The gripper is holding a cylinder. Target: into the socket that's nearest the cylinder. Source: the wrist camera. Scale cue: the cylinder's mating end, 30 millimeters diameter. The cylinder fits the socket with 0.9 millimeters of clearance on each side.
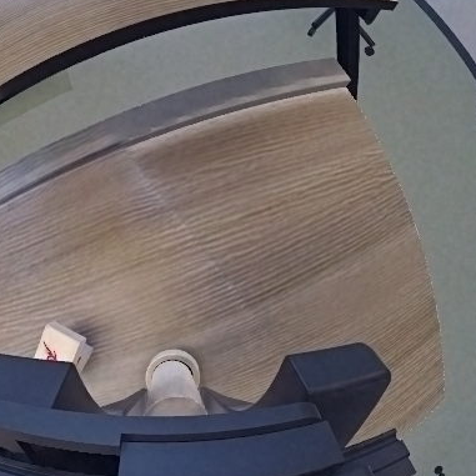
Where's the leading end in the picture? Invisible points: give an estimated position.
x=172, y=379
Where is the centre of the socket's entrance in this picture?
x=172, y=379
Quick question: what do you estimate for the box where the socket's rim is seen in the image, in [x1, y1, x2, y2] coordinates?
[151, 359, 194, 398]
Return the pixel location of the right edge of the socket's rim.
x=194, y=381
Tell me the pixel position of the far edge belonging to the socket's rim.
x=170, y=398
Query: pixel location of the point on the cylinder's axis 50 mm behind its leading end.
x=173, y=399
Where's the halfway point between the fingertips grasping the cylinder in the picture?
x=172, y=393
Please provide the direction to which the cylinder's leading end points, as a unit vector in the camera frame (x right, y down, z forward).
[0.01, 0.24, 0.97]
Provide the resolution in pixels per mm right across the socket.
1.3
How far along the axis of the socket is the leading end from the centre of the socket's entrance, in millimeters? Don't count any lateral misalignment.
Unclear from this far: roughly 0 to 11 mm. A closer look would help.
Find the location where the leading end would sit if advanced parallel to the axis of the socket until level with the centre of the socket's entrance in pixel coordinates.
x=172, y=377
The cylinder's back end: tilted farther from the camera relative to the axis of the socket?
No
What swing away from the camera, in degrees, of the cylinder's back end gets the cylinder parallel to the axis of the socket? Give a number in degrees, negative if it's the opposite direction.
+7
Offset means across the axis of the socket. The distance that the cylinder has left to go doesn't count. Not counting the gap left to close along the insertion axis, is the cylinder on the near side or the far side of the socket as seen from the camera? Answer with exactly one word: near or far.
near
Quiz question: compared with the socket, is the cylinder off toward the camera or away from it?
Toward it
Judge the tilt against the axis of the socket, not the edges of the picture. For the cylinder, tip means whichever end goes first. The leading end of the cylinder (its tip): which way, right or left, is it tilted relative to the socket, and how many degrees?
Left, 2°
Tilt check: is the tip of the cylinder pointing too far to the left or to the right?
left
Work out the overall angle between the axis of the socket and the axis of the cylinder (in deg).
7°
